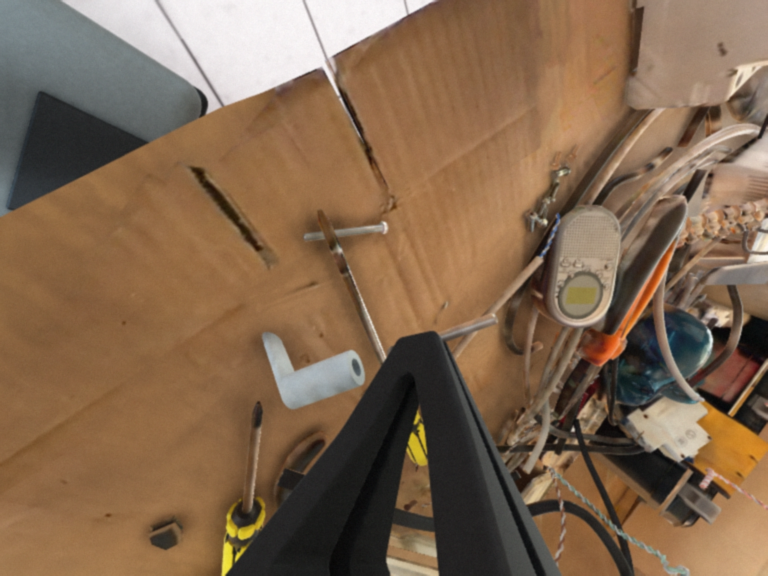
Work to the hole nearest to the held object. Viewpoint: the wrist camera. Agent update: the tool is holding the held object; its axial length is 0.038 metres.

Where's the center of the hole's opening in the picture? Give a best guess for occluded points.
[356, 367]
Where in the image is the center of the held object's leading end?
[388, 356]
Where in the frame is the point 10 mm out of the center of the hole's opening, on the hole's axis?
[381, 357]
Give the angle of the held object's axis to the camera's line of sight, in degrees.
61 degrees
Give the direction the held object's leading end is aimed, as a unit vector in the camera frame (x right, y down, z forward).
[-0.81, 0.41, 0.42]
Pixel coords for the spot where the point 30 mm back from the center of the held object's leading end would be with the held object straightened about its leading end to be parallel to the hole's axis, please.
[472, 325]
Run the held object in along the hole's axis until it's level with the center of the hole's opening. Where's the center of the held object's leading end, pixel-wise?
[356, 368]
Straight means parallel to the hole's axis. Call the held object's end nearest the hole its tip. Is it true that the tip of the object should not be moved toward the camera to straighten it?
No
